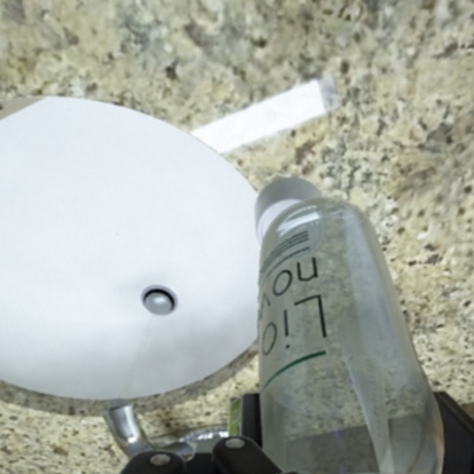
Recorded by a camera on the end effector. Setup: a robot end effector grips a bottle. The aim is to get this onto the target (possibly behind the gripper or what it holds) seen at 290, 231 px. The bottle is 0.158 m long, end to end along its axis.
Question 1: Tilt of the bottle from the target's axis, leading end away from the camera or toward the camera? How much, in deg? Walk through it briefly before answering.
Leading end at (317, 248)
50 mm back along its center line: (328, 318)
If it were straight, that would be at (326, 312)
The difference has a component of 7.1 px away from the camera
At about 1.92 px/mm, that's 7.1 / 1.92 = 3.7 mm
Its tail end leans asin(3.7 / 50) = 4° that way, so its leading end points toward the camera
So: 4° toward
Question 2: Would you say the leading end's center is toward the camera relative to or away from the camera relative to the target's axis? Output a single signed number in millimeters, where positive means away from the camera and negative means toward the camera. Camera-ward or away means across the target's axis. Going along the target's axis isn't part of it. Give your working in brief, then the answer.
Leading end at (317, 248), target at (290, 231)
Gap along the axis ≈ 5.5 mm
Pushed straight on, it lands at (316, 242)
Its miss has a component of 14.4 px away from the camera
Scale that way ≈ 1.86 px/mm
Offset = 14.4 / 1.86 = 7.7 mm
So: +7.7
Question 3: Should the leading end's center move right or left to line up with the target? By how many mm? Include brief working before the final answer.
Leading end at (317, 248), target at (290, 231)
Gap along the axis ≈ 5.5 mm
Pushed straight on, it lands at (316, 242)
Its miss has a component of 24.7 px right
Scale that way ≈ 2.08 px/mm
Offset = 24.7 / 2.08 = 11.9 mm
So: 11.9 mm left
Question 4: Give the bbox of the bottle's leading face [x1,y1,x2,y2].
[261, 195, 375, 292]
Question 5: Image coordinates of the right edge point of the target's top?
(325, 226)
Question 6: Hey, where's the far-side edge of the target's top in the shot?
(294, 261)
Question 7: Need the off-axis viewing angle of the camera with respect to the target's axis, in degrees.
28
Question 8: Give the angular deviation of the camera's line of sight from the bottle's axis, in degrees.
35
